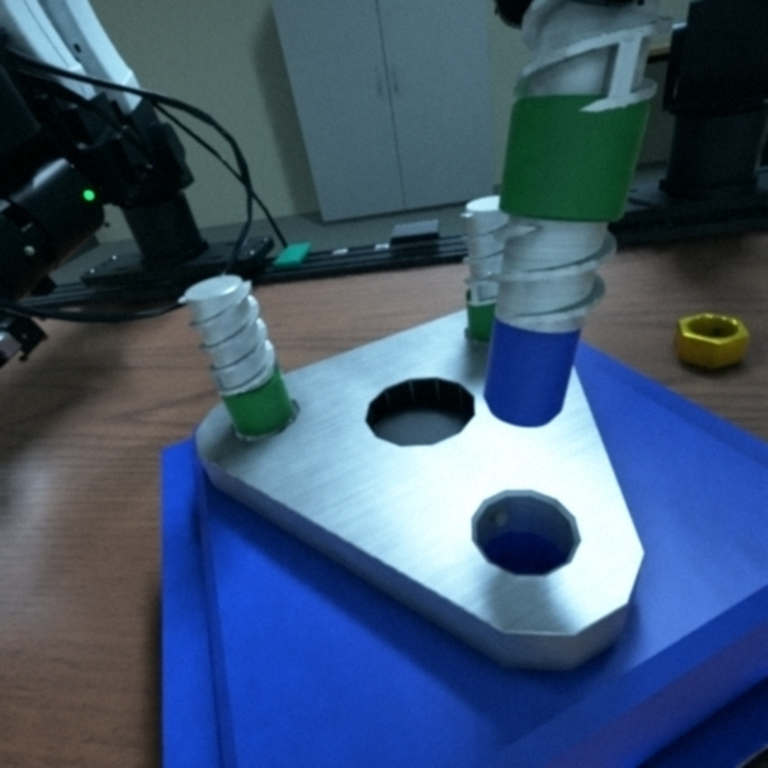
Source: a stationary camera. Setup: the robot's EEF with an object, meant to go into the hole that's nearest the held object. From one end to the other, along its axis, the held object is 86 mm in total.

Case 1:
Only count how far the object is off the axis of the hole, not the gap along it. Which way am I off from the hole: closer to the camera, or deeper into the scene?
Deeper into the scene.
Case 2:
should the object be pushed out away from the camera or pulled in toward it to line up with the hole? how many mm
pulled in toward the camera, 8.7 mm
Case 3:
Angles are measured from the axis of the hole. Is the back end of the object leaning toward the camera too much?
No
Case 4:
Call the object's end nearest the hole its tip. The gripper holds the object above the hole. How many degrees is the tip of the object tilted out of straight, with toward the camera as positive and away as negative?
+11°
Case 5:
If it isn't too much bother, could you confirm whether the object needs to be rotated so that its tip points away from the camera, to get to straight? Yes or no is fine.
Yes
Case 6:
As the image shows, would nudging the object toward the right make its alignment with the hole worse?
No
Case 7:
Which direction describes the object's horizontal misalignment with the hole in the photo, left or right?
Left
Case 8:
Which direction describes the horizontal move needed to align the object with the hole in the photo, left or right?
Right
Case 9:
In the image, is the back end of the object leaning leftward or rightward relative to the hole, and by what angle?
Rightward, 9°
